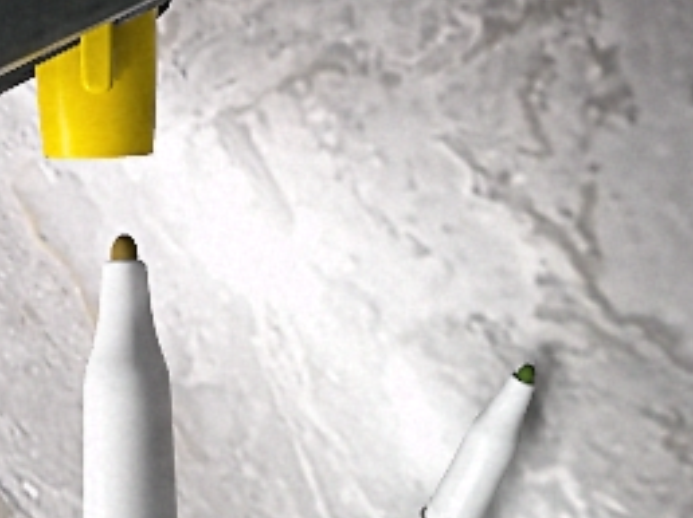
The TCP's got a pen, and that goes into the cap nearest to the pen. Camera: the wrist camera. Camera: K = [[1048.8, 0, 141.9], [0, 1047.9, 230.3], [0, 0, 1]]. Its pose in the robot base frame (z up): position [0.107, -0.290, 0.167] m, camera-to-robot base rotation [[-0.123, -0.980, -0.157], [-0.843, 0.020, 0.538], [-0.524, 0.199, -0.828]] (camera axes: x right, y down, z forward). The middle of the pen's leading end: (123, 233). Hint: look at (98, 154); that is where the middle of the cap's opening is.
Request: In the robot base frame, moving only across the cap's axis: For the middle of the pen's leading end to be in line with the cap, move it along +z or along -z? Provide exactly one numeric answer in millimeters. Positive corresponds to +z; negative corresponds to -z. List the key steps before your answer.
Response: Move right ≈ -2.2 mm, along [-0.10, -0.83, -0.55]
Move farther from the camera ≈ 6.8 mm, along [-0.01, 0.56, -0.83]
z: -2.2 × -0.55 + 6.8 × -0.83 = -4.4 mm
=> -4.4
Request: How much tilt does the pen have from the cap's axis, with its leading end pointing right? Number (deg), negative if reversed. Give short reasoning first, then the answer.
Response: Leading end at (123, 233)
20 mm back along its center line: (128, 452)
If it were straight, that would be at (128, 440)
The difference has a component of 0.9 px left
At about 10.75 px/mm, that's 0.9 / 10.75 = 0.1 mm
Its tail end leans asin(0.1 / 20) = 0° that way
=> 0
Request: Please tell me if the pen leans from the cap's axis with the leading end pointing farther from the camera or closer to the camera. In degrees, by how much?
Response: 16° farther
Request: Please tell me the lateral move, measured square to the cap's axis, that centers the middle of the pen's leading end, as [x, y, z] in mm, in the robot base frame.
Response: [0.1, 5.6, -4.4]
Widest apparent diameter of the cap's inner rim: 97 px
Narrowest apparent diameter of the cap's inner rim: 7 px
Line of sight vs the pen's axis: 82°
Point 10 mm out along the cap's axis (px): (101, 254)
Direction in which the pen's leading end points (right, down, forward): [-0.03, -0.99, 0.14]
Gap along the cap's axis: 6.9 mm
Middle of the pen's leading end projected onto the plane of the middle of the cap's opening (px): (122, 159)
